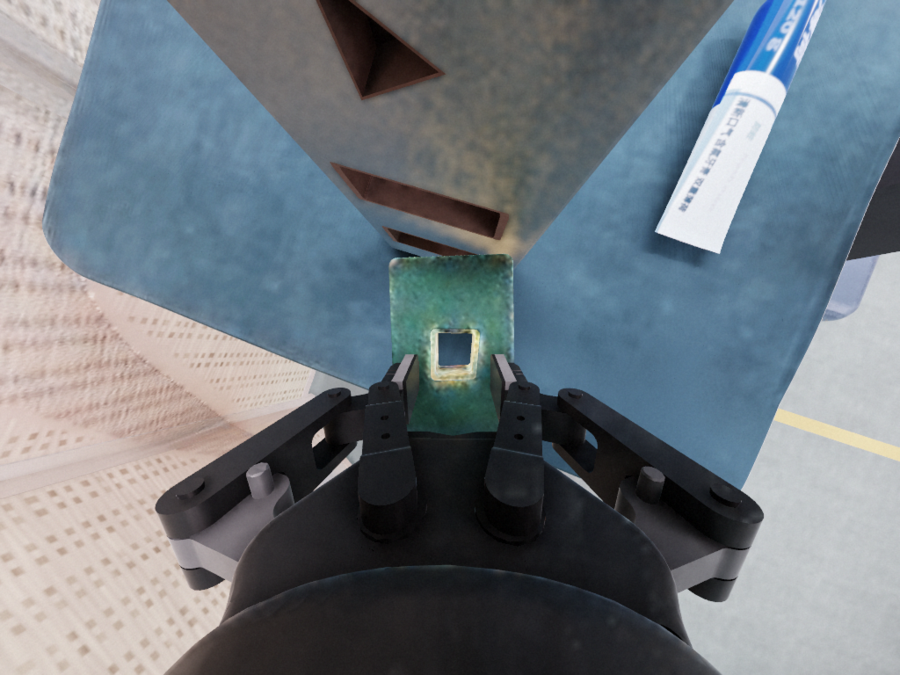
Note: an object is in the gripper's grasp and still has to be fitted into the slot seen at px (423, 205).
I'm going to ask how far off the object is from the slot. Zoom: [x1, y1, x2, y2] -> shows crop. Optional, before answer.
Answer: [250, 70, 620, 440]
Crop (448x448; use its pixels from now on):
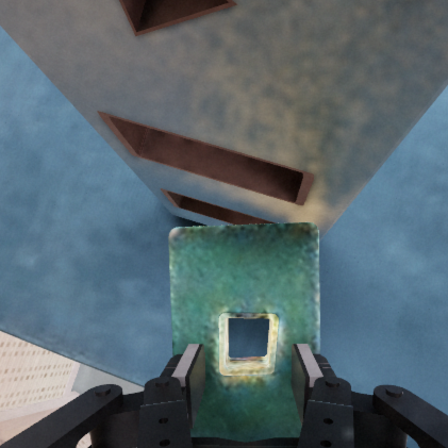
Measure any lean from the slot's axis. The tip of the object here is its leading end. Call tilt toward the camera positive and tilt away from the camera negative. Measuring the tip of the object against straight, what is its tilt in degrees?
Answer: +2.5°
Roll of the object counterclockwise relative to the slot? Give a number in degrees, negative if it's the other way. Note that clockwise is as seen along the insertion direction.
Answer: -2.7
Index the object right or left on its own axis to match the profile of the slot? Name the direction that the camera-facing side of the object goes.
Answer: Left
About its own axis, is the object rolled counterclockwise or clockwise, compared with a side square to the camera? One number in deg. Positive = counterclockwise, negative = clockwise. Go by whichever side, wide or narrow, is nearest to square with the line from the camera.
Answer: 1.0
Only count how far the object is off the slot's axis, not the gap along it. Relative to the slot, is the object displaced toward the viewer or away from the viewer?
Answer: Away from the viewer
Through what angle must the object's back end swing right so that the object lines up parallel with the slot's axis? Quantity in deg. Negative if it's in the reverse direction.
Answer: -19.3
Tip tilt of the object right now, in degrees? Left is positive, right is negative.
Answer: +19.3°
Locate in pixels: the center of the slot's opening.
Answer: (210, 163)
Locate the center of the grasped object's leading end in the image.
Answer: (244, 227)
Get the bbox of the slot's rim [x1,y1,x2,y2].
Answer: [106, 115, 304, 202]
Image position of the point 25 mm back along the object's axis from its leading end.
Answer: (245, 278)
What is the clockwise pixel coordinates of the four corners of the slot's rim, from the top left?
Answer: (106, 115), (304, 173), (295, 202), (138, 156)
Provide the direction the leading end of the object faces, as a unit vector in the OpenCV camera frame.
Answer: [-0.02, -0.99, -0.14]
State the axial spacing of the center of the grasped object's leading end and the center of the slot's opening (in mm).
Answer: 12.5
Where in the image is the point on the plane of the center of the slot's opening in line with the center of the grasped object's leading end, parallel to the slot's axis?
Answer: (251, 203)
